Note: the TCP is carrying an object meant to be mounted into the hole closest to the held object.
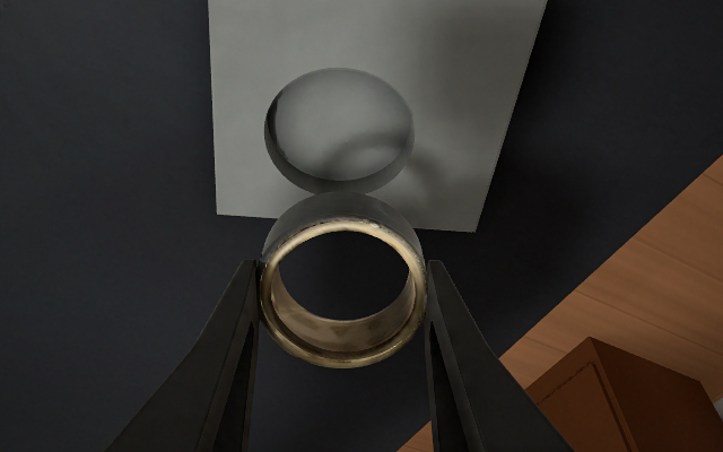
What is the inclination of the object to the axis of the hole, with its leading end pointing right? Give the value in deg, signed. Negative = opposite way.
1
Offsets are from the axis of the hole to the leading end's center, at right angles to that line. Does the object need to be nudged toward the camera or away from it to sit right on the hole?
Toward it
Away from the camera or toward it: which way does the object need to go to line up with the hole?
toward
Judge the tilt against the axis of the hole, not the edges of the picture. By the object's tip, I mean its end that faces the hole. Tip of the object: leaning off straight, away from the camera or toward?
Away
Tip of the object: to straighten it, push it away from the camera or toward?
Toward
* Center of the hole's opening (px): (339, 137)
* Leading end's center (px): (343, 266)
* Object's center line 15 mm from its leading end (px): (343, 292)
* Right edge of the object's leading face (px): (423, 265)
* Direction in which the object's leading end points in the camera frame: [-0.02, -0.39, 0.92]
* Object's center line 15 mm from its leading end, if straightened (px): (344, 305)
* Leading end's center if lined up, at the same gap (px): (341, 217)
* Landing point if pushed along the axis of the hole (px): (341, 183)
